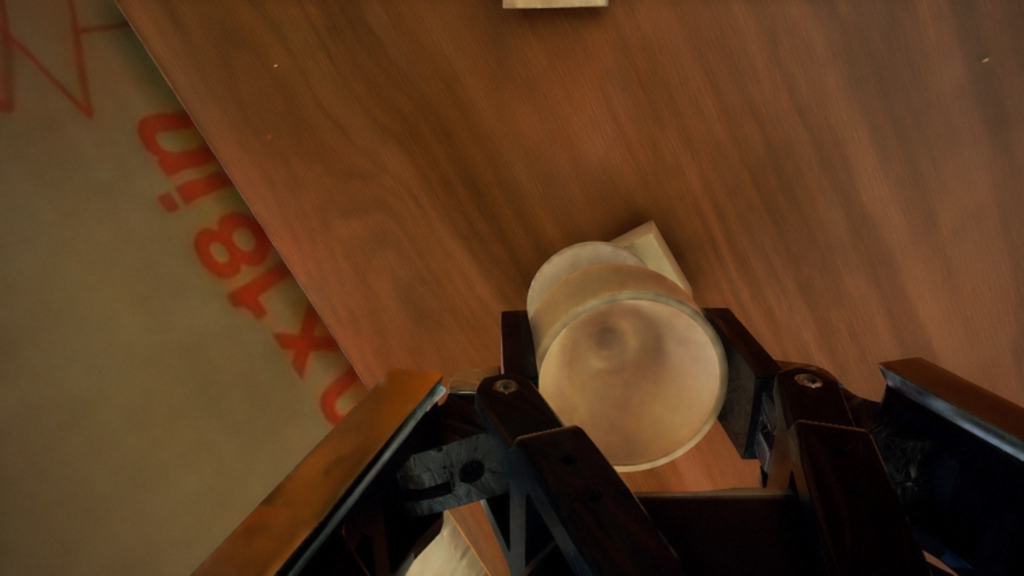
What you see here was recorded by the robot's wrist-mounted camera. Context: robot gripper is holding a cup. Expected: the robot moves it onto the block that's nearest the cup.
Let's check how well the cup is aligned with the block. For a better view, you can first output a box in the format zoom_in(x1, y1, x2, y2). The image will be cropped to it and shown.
zoom_in(360, 140, 700, 480)
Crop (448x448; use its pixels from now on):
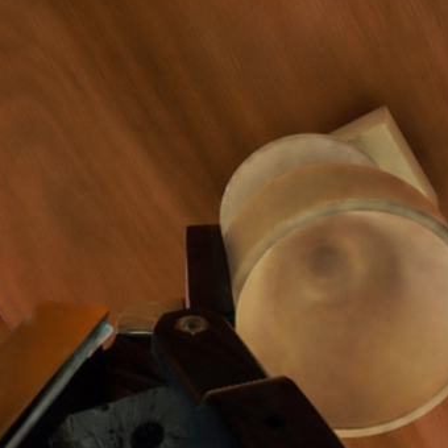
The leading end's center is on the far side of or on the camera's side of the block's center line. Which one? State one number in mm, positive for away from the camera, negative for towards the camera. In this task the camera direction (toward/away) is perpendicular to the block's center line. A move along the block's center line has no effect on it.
2.3
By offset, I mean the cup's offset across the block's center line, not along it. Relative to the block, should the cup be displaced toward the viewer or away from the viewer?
Toward the viewer
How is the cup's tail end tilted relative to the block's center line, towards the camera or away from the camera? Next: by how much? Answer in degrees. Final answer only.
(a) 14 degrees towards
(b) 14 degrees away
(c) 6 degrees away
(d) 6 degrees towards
d
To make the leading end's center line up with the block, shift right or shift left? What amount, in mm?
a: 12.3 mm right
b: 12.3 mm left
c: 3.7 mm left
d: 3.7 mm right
a
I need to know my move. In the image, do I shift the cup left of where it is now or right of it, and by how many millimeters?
Right of it, 12.3 mm
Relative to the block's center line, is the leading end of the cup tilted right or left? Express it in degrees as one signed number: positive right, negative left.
-13
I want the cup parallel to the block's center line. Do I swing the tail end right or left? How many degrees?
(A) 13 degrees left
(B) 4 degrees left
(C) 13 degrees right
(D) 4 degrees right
A
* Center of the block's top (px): (359, 197)
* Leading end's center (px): (305, 216)
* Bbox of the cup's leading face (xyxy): [219, 132, 391, 294]
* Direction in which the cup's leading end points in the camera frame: [-0.03, -0.31, 0.95]
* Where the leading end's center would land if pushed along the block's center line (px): (309, 199)
